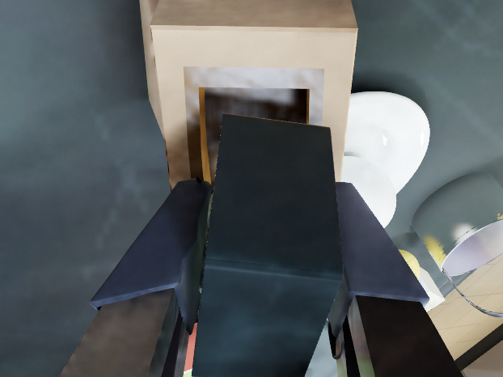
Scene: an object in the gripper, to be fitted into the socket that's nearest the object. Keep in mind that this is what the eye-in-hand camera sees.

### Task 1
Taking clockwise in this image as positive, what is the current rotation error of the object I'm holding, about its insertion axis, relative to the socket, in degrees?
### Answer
+8°

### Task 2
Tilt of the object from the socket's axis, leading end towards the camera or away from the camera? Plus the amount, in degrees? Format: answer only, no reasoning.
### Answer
Towards, 4 deg

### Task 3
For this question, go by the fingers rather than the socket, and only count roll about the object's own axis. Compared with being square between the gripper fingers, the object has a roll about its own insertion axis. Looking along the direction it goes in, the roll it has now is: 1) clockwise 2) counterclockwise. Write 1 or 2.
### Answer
1

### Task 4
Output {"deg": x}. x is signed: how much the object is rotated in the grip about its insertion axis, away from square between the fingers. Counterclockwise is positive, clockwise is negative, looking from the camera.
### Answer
{"deg": -7}

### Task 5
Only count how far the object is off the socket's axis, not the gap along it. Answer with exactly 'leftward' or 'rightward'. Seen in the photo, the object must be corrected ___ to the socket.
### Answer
leftward

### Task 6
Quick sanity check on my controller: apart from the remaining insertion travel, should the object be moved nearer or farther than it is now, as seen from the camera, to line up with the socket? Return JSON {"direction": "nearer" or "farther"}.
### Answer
{"direction": "nearer"}

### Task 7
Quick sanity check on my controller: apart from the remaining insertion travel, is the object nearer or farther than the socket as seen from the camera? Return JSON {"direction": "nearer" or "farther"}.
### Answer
{"direction": "farther"}

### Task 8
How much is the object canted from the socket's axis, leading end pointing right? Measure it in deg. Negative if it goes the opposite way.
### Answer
0

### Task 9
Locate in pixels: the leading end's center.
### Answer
(263, 183)

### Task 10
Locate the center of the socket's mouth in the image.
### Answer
(254, 163)

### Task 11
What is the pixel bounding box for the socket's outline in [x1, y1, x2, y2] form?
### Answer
[196, 87, 312, 225]

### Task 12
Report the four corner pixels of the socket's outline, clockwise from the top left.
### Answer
(196, 87), (312, 88), (303, 225), (207, 224)

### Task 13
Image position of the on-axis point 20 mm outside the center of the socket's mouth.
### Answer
(251, 226)

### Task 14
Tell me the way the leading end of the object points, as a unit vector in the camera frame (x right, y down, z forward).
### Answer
[0.01, -0.69, 0.73]

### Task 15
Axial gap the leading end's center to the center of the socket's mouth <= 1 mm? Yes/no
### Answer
No

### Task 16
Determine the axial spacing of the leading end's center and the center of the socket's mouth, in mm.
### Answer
4.9 mm

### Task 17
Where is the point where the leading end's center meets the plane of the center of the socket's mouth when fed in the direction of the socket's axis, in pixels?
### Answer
(264, 168)
